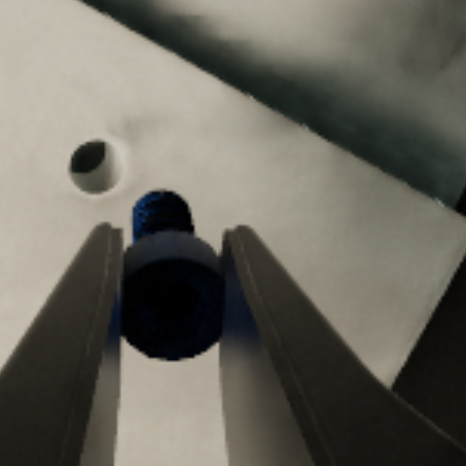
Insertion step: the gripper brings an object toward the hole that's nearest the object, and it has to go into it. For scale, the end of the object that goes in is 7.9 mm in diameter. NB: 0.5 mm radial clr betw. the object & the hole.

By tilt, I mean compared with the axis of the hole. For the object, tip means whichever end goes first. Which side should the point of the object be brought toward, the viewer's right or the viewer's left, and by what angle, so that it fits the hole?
The viewer's left, 13°
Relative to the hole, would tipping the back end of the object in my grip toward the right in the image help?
Yes
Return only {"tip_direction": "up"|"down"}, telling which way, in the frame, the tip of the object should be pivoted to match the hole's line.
{"tip_direction": "down"}
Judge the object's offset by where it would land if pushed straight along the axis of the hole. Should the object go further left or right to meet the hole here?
left
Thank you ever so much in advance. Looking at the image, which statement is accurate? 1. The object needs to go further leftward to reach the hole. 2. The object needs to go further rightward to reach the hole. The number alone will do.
1
